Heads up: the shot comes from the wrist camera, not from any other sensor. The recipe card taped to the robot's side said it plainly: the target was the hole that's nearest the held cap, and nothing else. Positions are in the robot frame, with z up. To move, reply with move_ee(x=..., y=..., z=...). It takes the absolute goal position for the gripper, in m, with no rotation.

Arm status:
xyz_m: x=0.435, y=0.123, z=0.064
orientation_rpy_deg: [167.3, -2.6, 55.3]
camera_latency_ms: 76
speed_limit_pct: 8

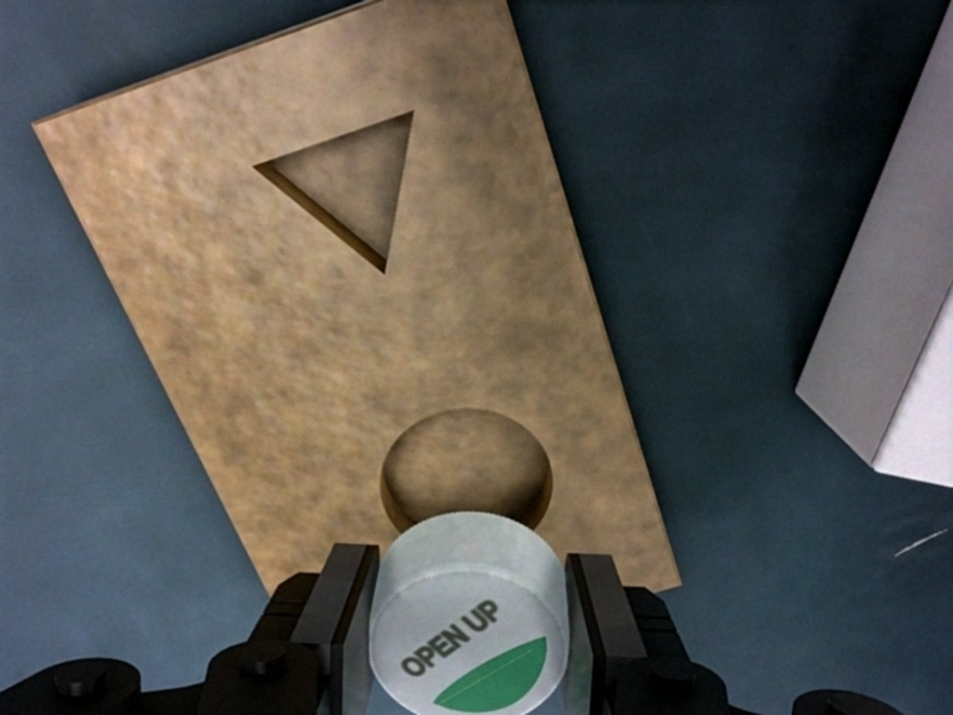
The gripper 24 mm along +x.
move_ee(x=0.459, y=0.123, z=0.064)
